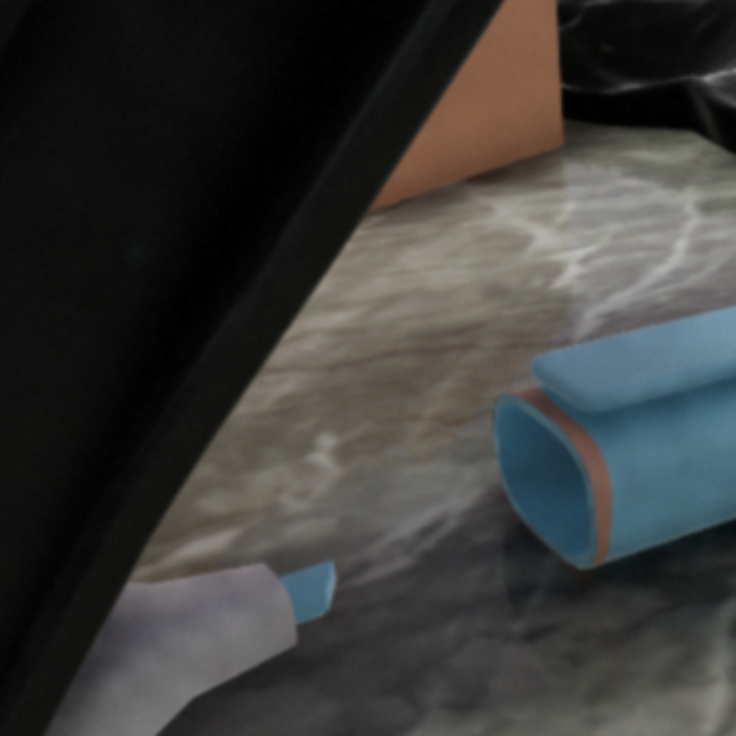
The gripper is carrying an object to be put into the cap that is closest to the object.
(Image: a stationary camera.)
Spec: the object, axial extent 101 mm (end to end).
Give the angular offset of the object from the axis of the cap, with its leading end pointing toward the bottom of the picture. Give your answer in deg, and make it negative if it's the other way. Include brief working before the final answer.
Leading end at [340, 576]
20 mm back along its center line: [104, 657]
If it were straight, that would be at [101, 650]
The difference has a component of 7.0 px toward the bottom of the picture
At about 12.53 px/mm, that's 7.0 / 12.53 = 0.6 mm
Its rear end leans asin(0.6 / 20) = 2° that way, so its leading end points toward the top of the picture
Answer: -2
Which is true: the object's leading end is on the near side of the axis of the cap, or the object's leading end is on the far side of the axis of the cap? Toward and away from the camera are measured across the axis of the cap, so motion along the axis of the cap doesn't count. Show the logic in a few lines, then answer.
Leading end at [340, 576], cap at [541, 478]
Gap along the axis ≈ 24.1 mm
Pushed straight in, it lands at [582, 502]
Its miss has a component of 32.8 px to the near side
Scale that way ≈ 3.92 px/mm
Offset = 32.8 / 3.92 = 8.4 mm
Answer: Near side
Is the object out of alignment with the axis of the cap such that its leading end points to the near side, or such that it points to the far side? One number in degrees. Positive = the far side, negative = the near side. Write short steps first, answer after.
If it were straight, the object would be seen about 77° from end-on
It's seen about 73° from end-on
Its rear end leans 77 - 73 = 4° to the near side, so its leading end points to the far side
Answer: 4
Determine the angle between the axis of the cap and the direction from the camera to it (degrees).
68°
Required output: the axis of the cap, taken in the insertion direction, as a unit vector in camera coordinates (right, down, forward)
[0.85, -0.20, 0.49]
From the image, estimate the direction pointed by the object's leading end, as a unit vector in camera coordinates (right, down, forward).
[0.81, -0.21, 0.54]
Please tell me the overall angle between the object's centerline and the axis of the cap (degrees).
4°
